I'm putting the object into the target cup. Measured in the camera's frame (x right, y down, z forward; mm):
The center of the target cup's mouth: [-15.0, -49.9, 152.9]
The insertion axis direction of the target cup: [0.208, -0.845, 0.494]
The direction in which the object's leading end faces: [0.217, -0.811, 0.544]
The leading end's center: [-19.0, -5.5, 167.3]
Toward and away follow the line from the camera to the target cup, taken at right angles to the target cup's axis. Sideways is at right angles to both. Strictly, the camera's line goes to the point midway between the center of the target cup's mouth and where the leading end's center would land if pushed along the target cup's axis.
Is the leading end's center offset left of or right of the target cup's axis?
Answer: Right
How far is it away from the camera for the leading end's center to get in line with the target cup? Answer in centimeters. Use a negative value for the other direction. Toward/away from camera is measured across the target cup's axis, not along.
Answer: -3.25
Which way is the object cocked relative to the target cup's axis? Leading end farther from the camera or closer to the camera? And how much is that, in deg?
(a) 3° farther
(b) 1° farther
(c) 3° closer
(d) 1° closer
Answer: a
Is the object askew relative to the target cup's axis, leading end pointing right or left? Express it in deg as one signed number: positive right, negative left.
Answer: +2
